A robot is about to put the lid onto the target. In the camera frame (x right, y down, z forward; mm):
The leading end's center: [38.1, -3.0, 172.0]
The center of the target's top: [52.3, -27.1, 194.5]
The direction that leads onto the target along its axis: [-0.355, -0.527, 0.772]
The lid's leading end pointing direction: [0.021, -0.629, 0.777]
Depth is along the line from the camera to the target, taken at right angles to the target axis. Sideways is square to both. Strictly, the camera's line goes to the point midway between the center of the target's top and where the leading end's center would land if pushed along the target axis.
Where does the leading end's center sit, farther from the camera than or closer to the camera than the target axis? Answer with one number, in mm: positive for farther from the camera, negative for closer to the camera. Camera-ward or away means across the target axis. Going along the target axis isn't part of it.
-13.3
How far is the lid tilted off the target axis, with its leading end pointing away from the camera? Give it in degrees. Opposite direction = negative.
13
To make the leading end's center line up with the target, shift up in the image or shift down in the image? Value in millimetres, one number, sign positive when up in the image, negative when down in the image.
22.1
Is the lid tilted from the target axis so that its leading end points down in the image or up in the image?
up
